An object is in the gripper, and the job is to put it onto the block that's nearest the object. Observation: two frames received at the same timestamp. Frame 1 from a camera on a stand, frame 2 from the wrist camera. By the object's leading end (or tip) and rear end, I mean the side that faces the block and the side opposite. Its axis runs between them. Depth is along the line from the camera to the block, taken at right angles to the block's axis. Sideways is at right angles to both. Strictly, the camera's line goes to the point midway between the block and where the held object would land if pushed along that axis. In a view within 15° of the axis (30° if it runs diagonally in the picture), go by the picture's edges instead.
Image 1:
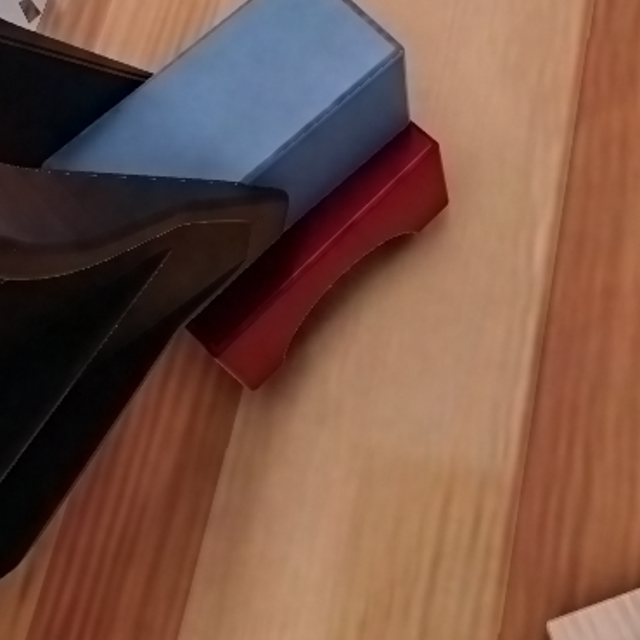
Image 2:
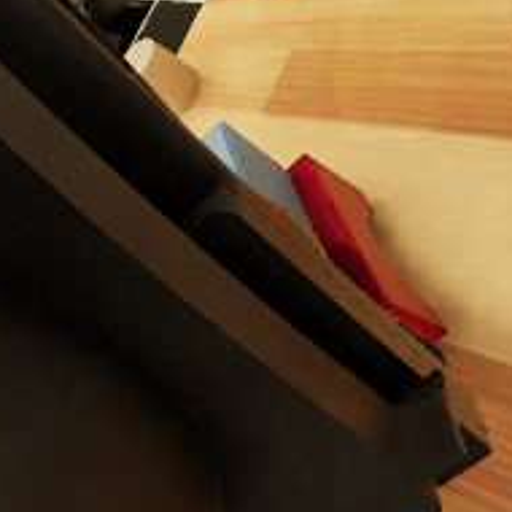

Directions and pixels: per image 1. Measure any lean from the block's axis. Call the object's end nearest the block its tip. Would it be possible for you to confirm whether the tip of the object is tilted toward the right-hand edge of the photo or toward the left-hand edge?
It is tilted toward the left-hand edge.

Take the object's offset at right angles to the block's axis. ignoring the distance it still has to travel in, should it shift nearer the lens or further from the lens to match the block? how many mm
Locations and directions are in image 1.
nearer the lens, 6.9 mm

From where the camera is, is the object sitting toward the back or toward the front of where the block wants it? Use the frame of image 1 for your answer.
back

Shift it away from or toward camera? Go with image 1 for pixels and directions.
Toward

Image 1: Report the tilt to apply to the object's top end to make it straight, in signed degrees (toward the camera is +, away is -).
-3°

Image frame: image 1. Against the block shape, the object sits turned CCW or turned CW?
CW

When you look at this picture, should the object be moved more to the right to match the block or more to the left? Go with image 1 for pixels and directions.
right
